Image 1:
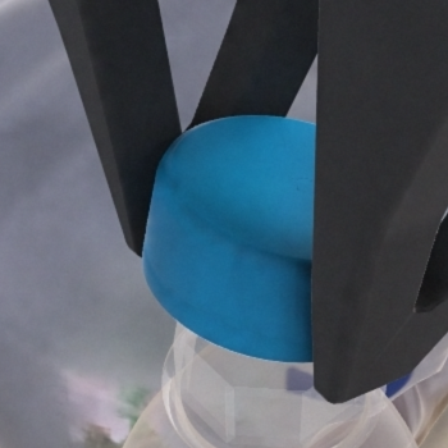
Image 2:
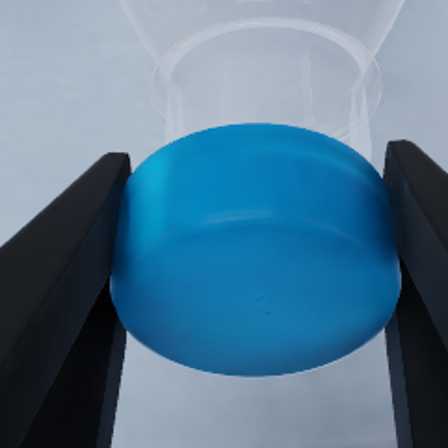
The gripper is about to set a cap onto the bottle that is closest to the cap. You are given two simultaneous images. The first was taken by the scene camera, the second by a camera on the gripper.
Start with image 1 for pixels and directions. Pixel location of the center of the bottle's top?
(275, 319)

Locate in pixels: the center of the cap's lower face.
(270, 276)

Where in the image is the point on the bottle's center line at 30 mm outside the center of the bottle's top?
(279, 139)

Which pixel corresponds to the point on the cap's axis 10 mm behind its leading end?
(286, 211)

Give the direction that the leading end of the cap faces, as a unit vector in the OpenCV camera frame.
[-0.18, 0.74, 0.65]

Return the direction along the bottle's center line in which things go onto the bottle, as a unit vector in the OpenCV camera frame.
[0.00, 0.64, 0.77]

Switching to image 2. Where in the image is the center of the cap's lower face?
(254, 217)

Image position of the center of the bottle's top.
(268, 175)

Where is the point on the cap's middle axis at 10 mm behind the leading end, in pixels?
(255, 280)

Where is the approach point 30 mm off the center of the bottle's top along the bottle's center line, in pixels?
(273, 400)

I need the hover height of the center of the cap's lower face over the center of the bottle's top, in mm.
6.4

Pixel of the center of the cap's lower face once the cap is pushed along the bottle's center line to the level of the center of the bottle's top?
(254, 173)

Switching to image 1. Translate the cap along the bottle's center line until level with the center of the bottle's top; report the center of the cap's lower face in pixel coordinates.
(269, 309)

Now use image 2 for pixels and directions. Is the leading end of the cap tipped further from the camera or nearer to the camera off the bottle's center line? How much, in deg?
14° further

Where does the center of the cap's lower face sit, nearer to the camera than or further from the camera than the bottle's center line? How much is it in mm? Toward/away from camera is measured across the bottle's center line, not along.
0.6 mm nearer
